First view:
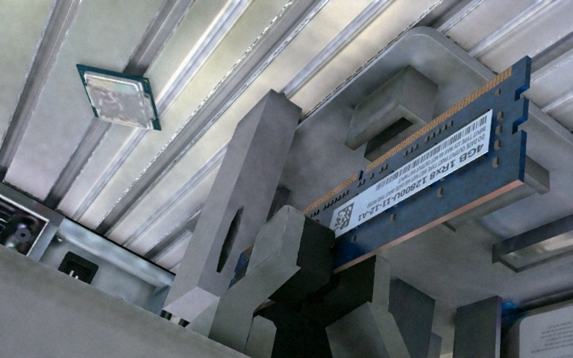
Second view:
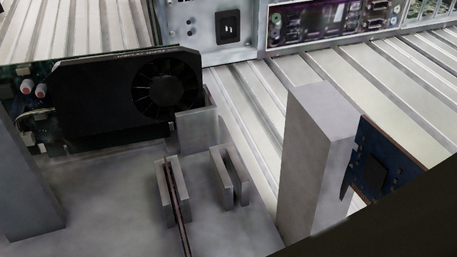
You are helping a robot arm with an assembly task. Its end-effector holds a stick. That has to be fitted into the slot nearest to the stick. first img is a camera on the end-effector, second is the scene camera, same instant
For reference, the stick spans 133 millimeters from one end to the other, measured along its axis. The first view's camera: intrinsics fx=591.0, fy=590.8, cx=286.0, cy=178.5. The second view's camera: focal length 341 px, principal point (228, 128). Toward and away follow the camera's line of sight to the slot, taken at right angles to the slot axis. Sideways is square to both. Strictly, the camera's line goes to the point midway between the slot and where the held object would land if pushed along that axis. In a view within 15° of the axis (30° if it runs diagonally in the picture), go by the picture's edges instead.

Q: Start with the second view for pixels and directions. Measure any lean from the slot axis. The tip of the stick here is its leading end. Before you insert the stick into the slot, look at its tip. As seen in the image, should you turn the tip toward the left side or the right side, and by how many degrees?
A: The right side, 3.4 degrees
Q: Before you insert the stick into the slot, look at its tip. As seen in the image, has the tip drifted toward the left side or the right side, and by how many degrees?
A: The left side, 3.4 degrees
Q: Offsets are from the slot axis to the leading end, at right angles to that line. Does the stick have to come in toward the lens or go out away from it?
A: out
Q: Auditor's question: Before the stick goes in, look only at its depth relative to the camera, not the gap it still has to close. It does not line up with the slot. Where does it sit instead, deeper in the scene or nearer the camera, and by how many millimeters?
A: Nearer the camera, 20.5 mm
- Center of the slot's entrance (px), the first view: (230, 237)
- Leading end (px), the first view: (229, 290)
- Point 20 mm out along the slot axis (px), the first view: (256, 219)
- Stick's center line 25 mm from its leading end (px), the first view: (259, 272)
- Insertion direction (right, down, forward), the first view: [-0.52, 0.40, 0.76]
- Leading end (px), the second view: (353, 149)
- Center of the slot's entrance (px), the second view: (347, 178)
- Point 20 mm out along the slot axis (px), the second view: (378, 219)
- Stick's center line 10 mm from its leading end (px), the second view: (373, 169)
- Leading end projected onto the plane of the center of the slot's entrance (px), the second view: (347, 141)
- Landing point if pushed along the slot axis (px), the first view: (224, 293)
